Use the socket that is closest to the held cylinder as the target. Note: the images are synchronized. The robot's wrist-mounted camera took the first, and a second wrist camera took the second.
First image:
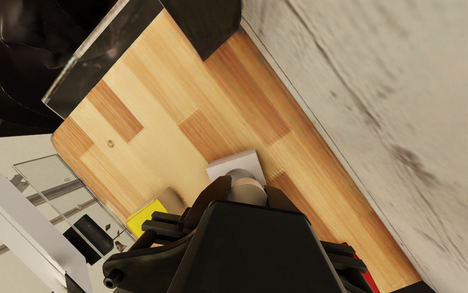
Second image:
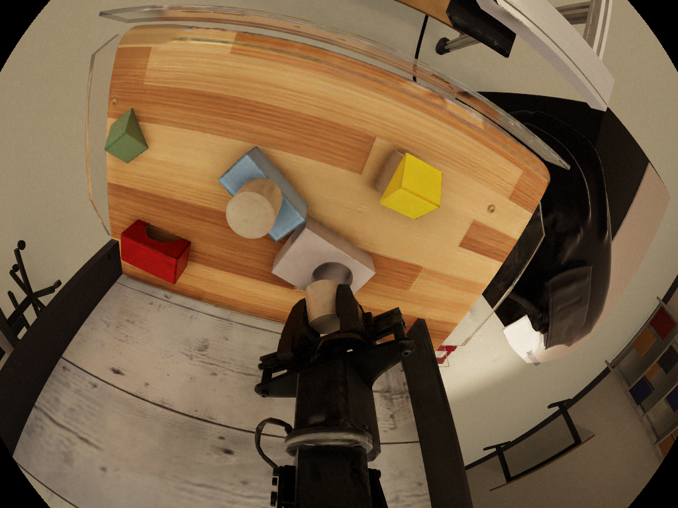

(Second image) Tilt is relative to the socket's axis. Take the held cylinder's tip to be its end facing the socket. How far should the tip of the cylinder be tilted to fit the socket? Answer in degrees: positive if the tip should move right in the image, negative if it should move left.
+8°

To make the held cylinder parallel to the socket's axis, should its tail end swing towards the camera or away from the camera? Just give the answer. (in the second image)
Towards

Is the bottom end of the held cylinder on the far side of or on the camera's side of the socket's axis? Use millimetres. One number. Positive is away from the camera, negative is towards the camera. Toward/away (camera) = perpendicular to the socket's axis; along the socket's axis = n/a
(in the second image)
2.0

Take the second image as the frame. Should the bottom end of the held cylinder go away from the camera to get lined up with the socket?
No

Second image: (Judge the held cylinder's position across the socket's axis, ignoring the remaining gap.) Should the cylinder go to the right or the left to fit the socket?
It should go to the right.

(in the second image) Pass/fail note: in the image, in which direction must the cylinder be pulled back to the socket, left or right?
Right

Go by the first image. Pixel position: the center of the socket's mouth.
[239, 185]

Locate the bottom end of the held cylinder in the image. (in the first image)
[246, 194]

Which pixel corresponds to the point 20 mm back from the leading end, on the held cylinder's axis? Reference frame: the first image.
[247, 202]

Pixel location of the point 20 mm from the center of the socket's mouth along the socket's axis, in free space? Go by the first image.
[237, 197]

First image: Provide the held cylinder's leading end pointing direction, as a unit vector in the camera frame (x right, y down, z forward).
[0.07, 0.08, 0.99]

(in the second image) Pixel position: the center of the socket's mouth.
[332, 279]

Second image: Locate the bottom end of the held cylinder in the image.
[323, 291]

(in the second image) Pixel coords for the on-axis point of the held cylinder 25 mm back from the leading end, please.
[328, 319]

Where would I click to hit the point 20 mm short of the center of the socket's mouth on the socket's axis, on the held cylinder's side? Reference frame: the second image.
[332, 295]

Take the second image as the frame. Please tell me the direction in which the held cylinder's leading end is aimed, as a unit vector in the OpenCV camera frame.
[-0.17, -0.70, 0.69]

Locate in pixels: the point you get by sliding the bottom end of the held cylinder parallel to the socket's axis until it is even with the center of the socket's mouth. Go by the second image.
[323, 281]

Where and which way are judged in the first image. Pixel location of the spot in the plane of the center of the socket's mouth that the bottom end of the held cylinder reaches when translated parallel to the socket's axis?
[246, 187]

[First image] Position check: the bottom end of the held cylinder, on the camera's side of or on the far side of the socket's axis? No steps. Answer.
Far side
